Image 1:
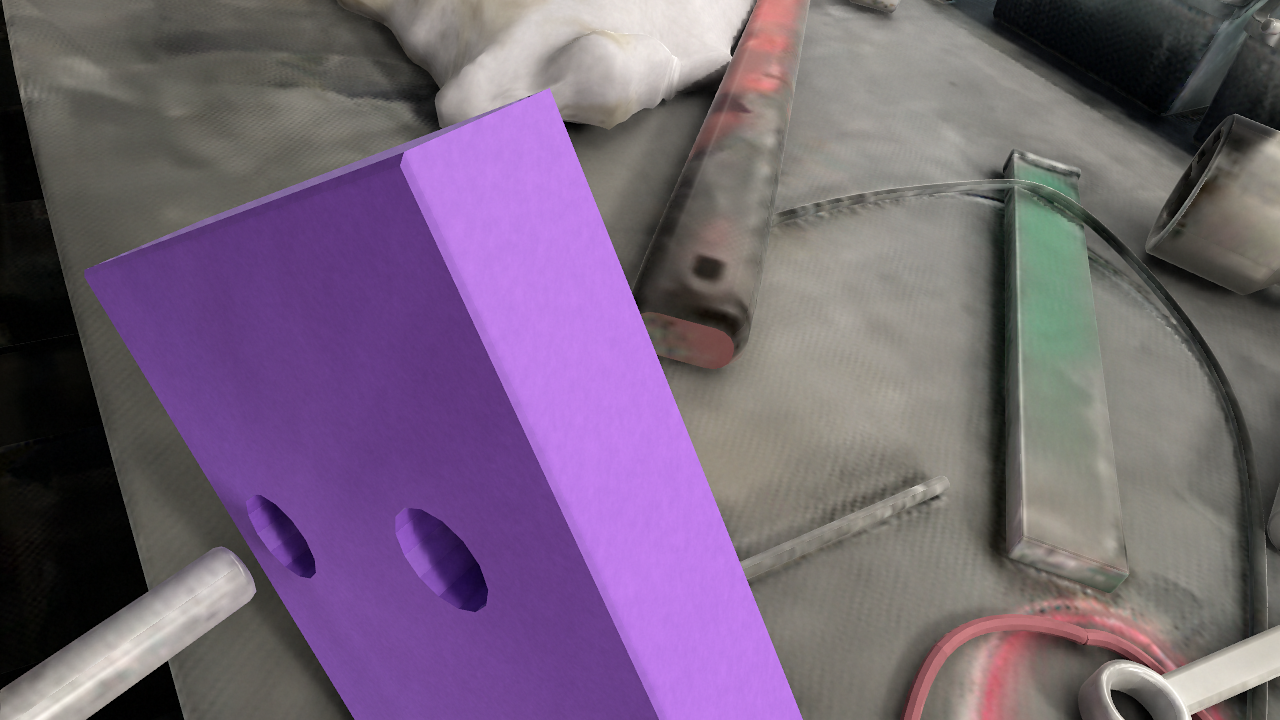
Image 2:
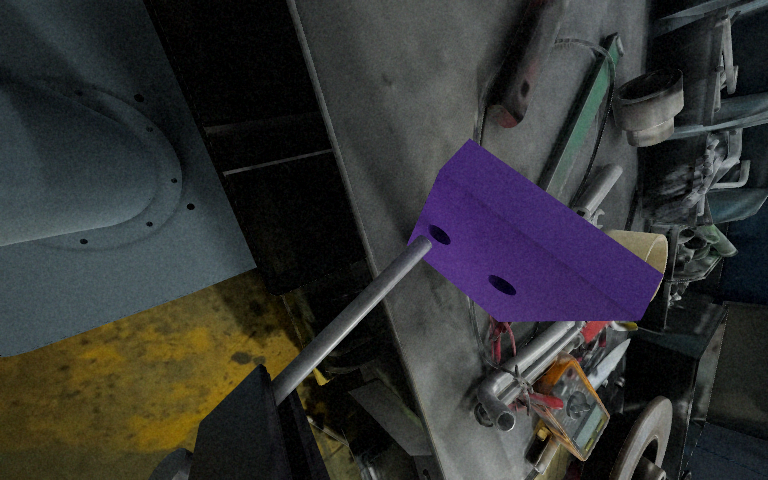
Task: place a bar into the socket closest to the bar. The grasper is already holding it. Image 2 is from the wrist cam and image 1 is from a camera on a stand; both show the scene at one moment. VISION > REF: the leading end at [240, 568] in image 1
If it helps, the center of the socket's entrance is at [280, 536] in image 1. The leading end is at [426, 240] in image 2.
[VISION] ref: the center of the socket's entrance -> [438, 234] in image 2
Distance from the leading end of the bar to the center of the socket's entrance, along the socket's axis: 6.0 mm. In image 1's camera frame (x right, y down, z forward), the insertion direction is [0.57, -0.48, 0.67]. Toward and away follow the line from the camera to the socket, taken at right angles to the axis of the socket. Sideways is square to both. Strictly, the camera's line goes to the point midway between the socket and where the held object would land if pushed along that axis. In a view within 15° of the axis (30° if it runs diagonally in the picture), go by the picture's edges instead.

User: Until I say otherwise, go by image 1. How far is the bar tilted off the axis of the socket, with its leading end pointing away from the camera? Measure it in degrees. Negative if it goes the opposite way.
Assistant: -3
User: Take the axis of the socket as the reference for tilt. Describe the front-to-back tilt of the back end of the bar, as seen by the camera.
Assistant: Leaning away from the camera
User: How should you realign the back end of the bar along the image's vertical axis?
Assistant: Tilt it down
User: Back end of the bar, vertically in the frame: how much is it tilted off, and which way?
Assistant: 2°, up
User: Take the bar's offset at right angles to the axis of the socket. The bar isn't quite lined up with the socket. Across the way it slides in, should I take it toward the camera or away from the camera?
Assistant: toward
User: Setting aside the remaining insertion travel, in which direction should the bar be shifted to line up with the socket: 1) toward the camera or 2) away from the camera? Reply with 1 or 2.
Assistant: 1
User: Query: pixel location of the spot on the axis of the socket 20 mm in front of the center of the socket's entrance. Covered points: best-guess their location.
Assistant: [153, 629]
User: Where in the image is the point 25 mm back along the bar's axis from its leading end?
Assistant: [64, 688]
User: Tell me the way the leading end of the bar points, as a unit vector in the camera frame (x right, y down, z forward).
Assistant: [0.62, -0.46, 0.63]
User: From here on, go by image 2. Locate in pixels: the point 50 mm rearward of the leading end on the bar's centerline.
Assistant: [356, 311]
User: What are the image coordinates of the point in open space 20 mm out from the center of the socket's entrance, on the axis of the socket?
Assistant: [414, 263]
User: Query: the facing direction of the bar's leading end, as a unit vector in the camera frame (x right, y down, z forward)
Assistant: [0.70, -0.66, 0.26]
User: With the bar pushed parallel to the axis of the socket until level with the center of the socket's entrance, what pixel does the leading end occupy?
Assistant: [433, 232]
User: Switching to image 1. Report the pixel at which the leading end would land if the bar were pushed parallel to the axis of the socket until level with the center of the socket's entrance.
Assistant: [275, 542]
